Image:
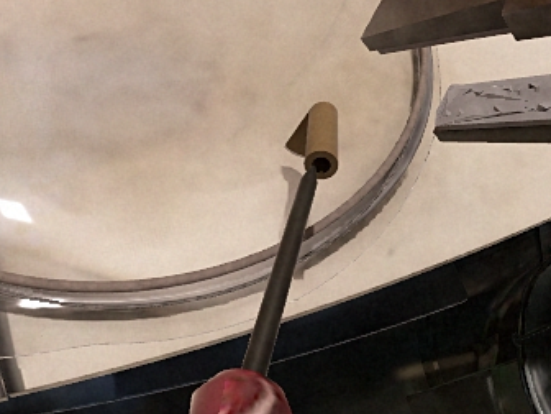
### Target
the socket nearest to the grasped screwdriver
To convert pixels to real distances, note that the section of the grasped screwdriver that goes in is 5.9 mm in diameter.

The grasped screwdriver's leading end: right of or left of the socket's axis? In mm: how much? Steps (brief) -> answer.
Leading end at (313, 167), socket at (321, 165)
Gap along the axis ≈ 2.6 mm
Pushed straight in, it lands at (313, 163)
Its miss has a component of 7.9 px left
Scale that way ≈ 2.83 px/mm
Offset = 7.9 / 2.83 = 2.8 mm
Answer: 2.8 mm left

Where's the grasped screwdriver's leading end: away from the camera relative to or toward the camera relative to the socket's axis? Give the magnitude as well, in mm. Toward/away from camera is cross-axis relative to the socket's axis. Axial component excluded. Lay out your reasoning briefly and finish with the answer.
Leading end at (313, 167), socket at (321, 165)
Gap along the axis ≈ 2.6 mm
Pushed straight in, it lands at (313, 163)
Its miss has a component of 1.5 px toward the camera
Scale that way ≈ 2.42 px/mm
Offset = 1.5 / 2.42 = 0.6 mm
Answer: 0.6 mm toward

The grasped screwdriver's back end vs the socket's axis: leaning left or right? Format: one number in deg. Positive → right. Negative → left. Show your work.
Leading end at (313, 167)
50 mm back along its center line: (285, 262)
If it were straight, that would be at (306, 263)
The difference has a component of 21.7 px left
At about 3.63 px/mm, that's 21.7 / 3.63 = 6.0 mm
Its back end leans asin(6.0 / 50) = 7° that way, so its leading end points right
Answer: -7

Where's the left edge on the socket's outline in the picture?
(311, 164)

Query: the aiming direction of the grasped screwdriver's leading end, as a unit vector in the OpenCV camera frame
[0.12, -0.49, 0.87]

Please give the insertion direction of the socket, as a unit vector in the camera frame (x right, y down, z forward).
[0.00, -0.48, 0.87]

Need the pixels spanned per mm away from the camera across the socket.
2.4

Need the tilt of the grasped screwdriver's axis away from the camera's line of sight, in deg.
33

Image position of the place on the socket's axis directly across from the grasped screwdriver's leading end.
(321, 169)
